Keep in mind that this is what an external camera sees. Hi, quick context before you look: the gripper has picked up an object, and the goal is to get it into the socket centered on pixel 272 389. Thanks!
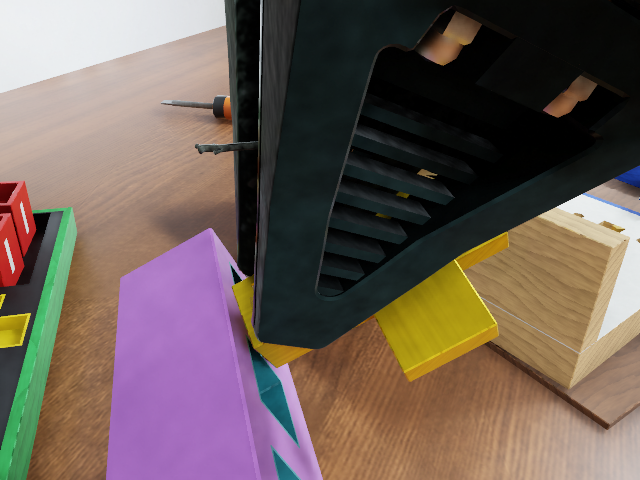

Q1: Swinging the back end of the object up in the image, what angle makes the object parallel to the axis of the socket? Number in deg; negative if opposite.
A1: 1.3

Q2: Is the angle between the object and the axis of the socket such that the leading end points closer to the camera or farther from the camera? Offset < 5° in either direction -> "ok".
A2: ok

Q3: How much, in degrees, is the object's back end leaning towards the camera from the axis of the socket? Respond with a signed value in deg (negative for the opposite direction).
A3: 0.9

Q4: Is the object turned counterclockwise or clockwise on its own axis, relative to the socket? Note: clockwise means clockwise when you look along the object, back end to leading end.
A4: counterclockwise
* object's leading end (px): (253, 327)
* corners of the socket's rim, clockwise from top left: (247, 337), (280, 381), (298, 445), (261, 399)
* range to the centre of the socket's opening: 13.1 cm
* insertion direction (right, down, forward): [-0.87, 0.49, 0.02]
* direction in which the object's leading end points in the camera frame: [-0.88, 0.47, 0.04]
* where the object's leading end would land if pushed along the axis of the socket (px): (241, 334)
